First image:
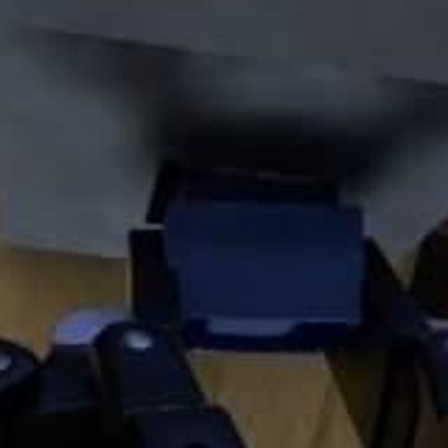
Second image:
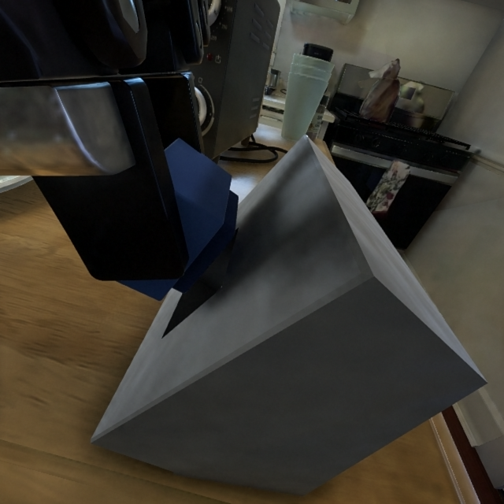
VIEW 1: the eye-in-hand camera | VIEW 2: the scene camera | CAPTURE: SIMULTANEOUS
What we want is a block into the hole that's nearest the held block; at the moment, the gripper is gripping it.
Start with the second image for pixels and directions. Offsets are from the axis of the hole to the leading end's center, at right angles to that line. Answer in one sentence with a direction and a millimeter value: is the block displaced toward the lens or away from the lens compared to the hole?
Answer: It is displaced 9.9 mm toward the lens.

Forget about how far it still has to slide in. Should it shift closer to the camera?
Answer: No

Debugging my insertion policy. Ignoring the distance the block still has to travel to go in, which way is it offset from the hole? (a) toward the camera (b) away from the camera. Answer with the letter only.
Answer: a

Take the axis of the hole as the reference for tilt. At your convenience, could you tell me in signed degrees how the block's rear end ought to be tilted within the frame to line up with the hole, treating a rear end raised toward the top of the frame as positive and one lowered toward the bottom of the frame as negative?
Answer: +6°

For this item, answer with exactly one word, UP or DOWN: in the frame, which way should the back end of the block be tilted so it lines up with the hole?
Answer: UP

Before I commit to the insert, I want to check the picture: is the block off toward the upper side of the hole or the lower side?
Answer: It's off toward the upper side in the picture.

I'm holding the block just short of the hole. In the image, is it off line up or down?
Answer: up

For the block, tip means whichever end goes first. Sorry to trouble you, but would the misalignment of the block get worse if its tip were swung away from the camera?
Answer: Yes

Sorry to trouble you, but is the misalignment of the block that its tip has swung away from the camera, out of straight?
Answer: Yes
